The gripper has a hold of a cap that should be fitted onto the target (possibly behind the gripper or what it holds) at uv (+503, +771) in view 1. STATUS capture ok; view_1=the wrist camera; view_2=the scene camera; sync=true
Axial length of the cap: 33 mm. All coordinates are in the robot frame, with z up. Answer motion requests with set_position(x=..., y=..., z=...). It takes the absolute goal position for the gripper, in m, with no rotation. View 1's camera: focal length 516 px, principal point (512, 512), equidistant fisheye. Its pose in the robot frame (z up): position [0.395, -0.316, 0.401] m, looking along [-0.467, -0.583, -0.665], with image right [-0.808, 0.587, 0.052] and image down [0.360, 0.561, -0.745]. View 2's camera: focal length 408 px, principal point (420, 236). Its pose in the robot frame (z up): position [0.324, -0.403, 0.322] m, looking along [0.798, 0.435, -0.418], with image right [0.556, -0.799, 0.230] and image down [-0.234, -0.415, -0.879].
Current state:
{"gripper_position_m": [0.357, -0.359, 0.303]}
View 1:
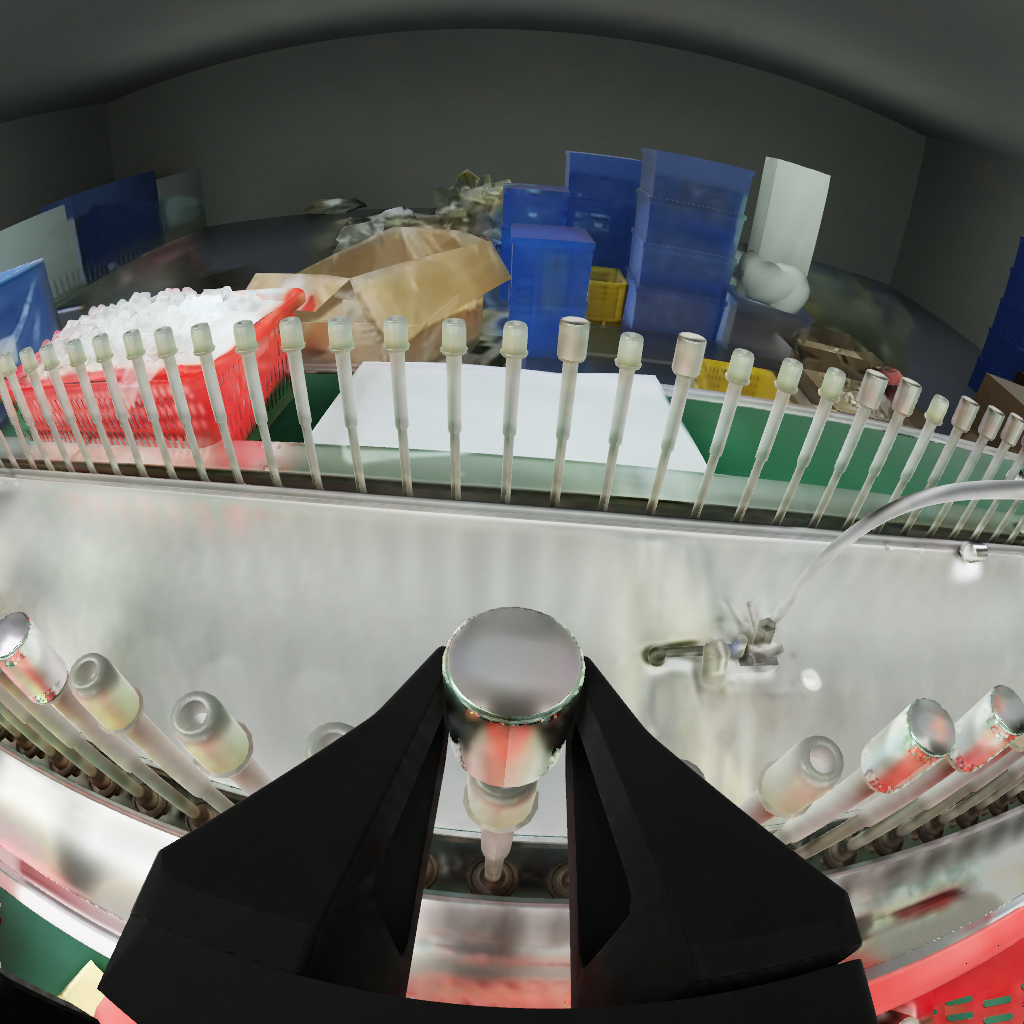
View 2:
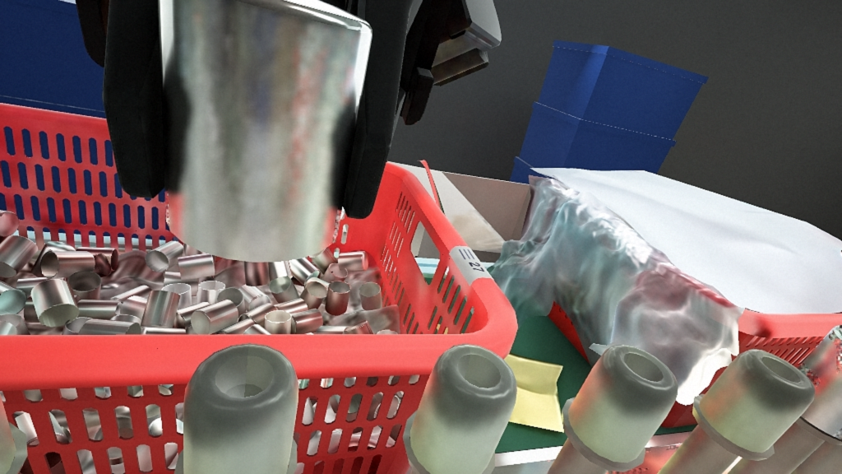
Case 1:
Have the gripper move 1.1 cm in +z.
set_position(x=0.357, y=-0.359, z=0.314)
